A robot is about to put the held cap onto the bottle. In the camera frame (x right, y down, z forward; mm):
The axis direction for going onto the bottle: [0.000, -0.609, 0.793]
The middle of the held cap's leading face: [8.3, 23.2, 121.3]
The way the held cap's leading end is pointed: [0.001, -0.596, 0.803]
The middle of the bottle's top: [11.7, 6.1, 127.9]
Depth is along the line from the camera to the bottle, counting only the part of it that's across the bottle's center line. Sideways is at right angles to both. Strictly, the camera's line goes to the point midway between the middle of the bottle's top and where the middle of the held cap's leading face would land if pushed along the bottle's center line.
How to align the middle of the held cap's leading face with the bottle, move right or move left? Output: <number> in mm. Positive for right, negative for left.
4.4
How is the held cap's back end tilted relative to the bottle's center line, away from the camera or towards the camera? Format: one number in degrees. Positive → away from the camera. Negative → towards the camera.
-1
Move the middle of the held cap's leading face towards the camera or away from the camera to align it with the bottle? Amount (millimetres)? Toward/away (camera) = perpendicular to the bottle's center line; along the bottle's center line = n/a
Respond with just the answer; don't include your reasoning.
9.1 mm towards
